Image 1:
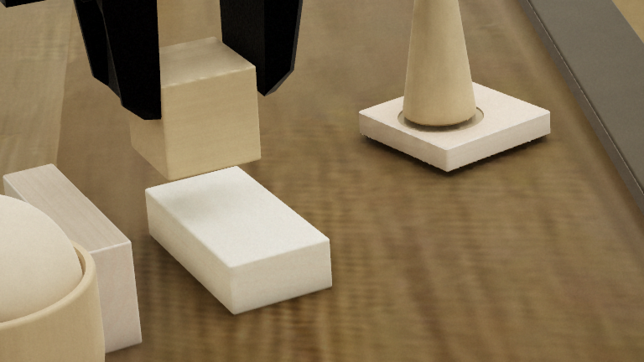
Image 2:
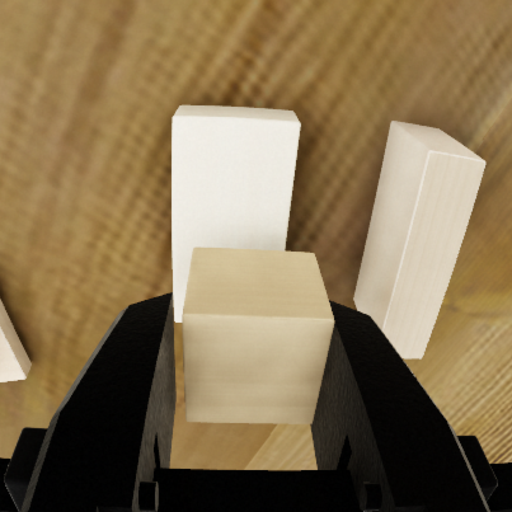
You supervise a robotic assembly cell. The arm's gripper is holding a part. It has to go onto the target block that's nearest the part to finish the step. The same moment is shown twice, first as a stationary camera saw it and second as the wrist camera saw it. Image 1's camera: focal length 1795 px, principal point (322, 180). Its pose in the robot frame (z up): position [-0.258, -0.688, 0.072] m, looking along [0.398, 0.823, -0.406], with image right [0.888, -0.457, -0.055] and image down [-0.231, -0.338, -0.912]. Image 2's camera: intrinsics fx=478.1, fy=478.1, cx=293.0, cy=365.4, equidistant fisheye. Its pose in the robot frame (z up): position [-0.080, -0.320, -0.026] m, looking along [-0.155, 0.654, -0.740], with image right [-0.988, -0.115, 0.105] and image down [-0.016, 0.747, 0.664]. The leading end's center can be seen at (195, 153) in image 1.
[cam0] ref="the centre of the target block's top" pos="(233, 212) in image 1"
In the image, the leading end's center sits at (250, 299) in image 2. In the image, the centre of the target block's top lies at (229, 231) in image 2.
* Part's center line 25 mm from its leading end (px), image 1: (189, 70)
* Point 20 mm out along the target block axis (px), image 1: (228, 146)
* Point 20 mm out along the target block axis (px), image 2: (228, 270)
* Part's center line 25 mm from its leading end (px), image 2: (253, 366)
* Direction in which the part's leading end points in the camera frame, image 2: [-0.10, -0.65, 0.75]
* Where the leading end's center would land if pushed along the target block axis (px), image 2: (248, 267)
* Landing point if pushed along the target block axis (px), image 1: (200, 203)
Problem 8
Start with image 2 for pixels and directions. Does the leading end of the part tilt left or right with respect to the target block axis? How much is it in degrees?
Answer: 0°
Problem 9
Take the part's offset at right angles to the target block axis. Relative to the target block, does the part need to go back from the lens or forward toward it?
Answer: Forward toward the lens, 11.0 mm.
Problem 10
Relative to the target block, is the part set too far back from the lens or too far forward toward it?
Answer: Too far back from the lens, 11.0 mm.
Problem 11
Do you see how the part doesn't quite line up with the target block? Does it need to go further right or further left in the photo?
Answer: It needs to go further left.
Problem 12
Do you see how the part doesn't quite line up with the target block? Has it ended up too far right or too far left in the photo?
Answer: It's ended up too far right.
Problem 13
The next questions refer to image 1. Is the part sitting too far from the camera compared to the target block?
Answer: Yes
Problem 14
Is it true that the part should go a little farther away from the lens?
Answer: No
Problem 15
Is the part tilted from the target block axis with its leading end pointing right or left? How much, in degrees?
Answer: Left, 1°
